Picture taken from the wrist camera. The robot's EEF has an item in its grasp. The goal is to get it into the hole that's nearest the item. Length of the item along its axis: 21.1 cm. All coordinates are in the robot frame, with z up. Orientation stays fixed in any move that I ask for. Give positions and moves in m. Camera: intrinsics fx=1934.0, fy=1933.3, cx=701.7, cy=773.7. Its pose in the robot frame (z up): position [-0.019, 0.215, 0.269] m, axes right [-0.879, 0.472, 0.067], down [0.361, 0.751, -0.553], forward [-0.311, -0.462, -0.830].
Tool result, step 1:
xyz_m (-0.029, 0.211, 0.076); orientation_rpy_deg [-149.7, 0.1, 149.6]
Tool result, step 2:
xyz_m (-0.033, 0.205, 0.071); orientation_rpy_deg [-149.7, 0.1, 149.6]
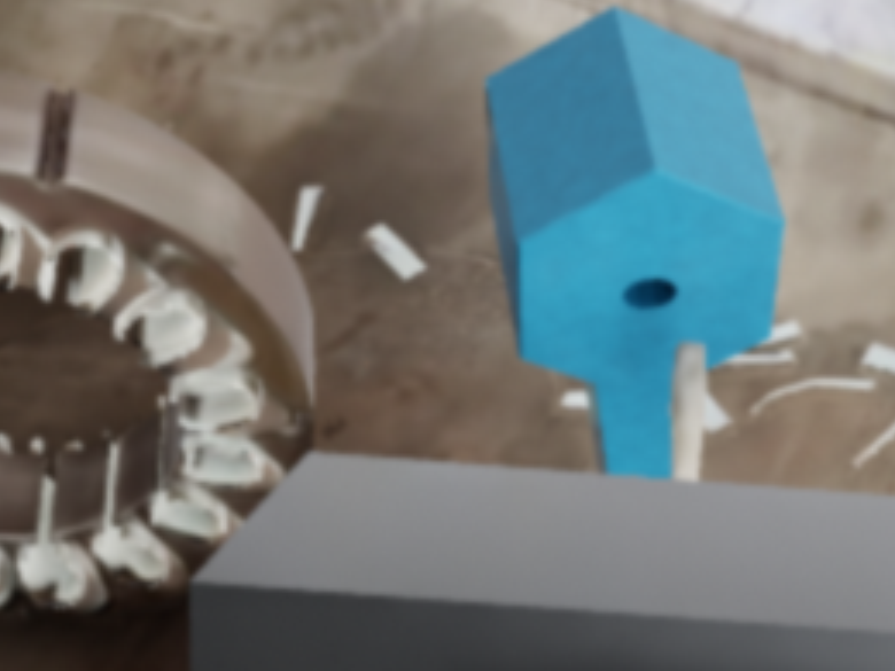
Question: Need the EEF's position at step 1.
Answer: (-0.029, 0.211, 0.076)
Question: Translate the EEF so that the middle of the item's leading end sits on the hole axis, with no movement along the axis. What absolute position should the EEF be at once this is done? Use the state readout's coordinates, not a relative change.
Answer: (-0.029, 0.204, 0.072)
